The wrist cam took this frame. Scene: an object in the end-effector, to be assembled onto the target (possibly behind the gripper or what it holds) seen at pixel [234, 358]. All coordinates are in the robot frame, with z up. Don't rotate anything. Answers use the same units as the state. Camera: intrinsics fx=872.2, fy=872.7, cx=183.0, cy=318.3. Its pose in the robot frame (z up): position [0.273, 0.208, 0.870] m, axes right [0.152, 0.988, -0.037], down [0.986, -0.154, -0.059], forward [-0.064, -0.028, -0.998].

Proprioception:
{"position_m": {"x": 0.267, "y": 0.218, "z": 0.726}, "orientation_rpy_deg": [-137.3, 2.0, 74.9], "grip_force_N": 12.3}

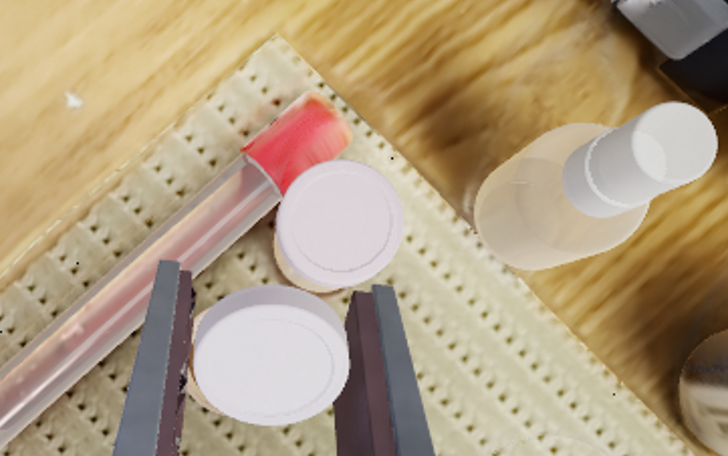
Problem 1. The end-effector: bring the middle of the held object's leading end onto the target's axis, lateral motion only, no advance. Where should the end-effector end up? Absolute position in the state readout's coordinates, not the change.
{"x": 0.268, "y": 0.213, "z": 0.726}
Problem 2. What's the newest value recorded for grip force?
12.3 N
